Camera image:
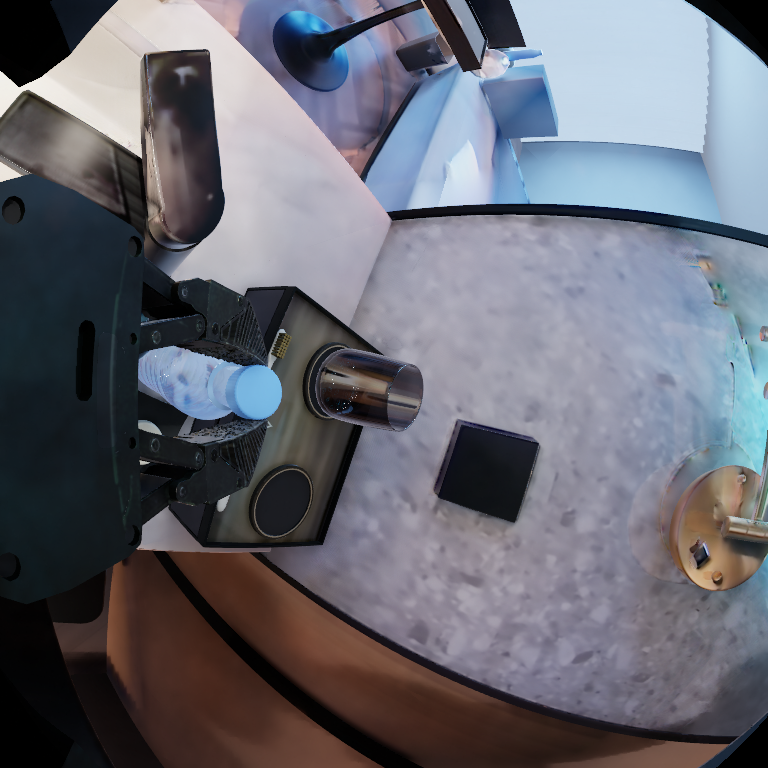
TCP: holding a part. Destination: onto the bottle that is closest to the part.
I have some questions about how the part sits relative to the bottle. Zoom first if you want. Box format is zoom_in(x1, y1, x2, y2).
zoom_in(200, 350, 300, 450)
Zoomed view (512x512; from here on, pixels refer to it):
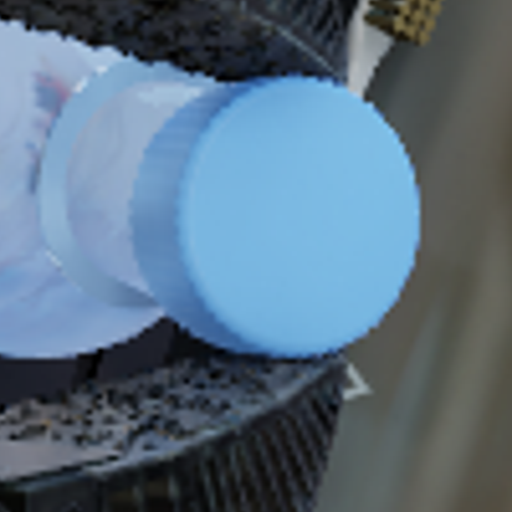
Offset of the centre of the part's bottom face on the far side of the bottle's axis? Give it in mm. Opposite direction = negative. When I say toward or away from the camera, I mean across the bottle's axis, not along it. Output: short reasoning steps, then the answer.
Leading end at [250, 217], bottle at [194, 198]
Gap along the axis ≈ 12.9 mm
Pushed straight on, it lands at [192, 196]
Its miss has a component of 2.9 px towards the camera
Scale that way ≈ 6.91 px/mm
Offset = 2.9 / 6.91 = 0.4 mm
=> -0.4
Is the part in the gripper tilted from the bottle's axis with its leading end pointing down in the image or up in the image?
Down
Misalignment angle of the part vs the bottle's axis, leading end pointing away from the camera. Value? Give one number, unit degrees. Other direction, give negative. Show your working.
If it were straight, the part would be seen about 35° from end-on
It's seen about 25° from end-on
Its rear end leans 35 - 25 = 10° towards the camera, so its leading end points away from the camera
=> 10
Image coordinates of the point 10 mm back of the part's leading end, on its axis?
[289, 216]
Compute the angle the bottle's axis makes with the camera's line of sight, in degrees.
33
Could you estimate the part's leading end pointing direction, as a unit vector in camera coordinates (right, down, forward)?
[-0.74, 0.02, 0.67]
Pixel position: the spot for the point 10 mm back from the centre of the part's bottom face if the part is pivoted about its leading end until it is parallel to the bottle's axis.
[299, 234]
